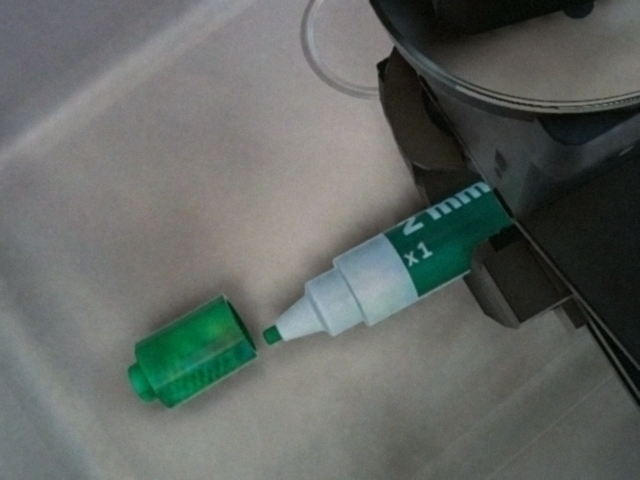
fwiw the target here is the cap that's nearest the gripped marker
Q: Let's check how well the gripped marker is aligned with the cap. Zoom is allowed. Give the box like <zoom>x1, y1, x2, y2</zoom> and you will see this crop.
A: <zoom>200, 250, 400, 450</zoom>
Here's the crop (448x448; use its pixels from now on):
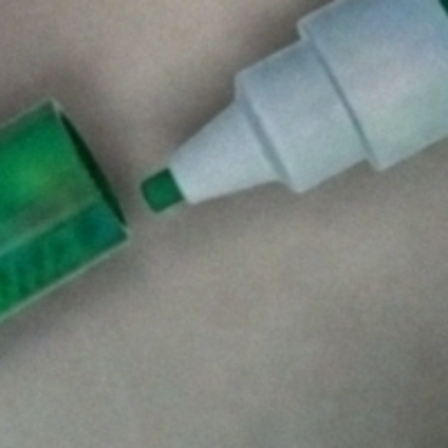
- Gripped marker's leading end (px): (146, 199)
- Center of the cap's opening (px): (93, 168)
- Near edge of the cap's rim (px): (87, 170)
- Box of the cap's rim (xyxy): [59, 110, 127, 227]
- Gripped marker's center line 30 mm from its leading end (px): (406, 58)
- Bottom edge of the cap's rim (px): (127, 228)
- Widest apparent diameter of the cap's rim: 135 px
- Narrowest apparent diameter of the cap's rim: 12 px
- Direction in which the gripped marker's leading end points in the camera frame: [-0.88, 0.47, -0.06]
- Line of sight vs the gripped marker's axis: 86°
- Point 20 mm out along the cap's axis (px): (260, 71)
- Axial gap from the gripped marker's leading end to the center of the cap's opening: 3.4 mm
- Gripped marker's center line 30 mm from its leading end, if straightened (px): (401, 49)
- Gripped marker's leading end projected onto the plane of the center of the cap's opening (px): (116, 216)
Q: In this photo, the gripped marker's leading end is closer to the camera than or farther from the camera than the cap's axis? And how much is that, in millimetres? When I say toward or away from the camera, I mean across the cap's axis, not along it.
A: Hard to tell from this view: somewhere between 6.0 mm closer and 5.0 mm farther. A closer look or another angle would help.
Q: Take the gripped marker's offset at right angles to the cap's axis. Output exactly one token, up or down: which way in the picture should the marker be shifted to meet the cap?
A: up
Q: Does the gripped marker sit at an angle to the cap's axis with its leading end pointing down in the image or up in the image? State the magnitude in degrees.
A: Up, 2°
